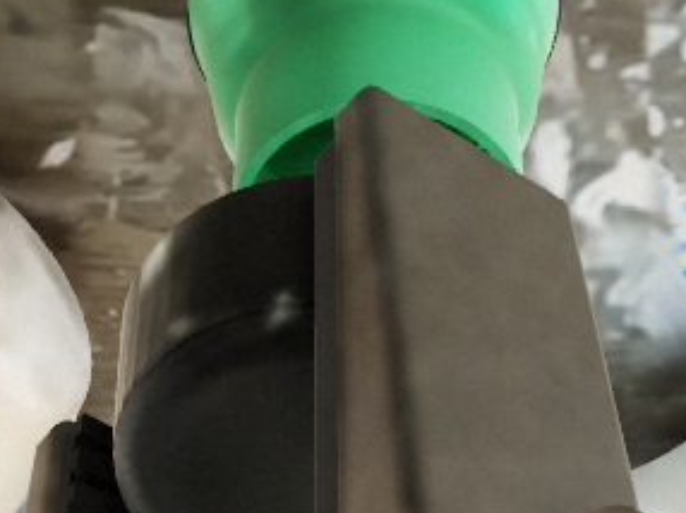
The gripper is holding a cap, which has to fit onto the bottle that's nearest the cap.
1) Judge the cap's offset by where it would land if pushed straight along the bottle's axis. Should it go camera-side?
No.

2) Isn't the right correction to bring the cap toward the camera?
No

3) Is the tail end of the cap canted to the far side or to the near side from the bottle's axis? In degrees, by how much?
0°
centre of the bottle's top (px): (378, 223)
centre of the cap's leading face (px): (324, 336)
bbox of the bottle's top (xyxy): [230, 97, 529, 337]
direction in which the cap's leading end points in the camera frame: [0.04, -0.66, 0.75]
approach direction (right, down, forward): [0.04, -0.66, 0.75]

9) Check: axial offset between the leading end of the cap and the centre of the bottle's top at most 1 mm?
no
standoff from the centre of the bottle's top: 19.4 mm
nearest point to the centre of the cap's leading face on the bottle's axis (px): (382, 354)
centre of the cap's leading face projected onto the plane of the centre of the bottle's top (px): (324, 205)
